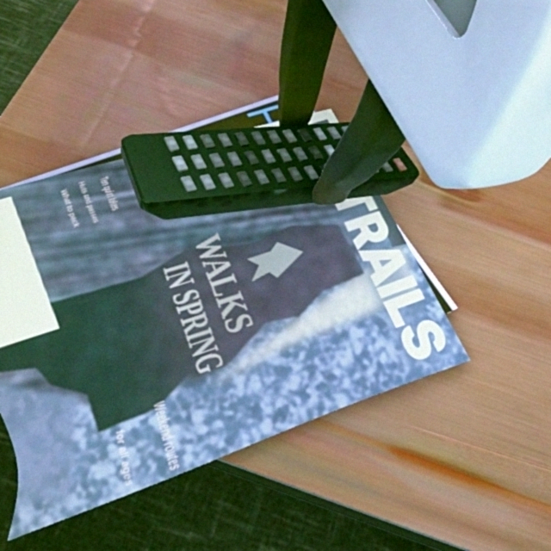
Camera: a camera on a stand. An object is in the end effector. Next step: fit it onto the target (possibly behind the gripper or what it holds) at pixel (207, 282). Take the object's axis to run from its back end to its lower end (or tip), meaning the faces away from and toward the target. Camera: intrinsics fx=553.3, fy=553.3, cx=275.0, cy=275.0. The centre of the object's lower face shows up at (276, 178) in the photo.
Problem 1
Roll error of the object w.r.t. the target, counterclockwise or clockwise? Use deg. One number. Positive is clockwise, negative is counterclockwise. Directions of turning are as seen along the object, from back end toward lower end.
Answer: +2
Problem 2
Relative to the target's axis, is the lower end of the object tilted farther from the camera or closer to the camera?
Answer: Closer
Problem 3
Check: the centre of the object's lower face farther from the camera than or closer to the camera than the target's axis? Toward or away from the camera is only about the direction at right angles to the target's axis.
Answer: Farther
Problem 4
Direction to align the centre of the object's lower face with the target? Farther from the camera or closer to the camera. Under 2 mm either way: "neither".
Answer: Closer
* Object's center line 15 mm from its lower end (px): (284, 160)
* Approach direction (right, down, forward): [-0.11, 0.37, 0.92]
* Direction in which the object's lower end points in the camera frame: [-0.28, 0.52, 0.81]
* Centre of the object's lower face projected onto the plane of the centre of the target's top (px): (264, 235)
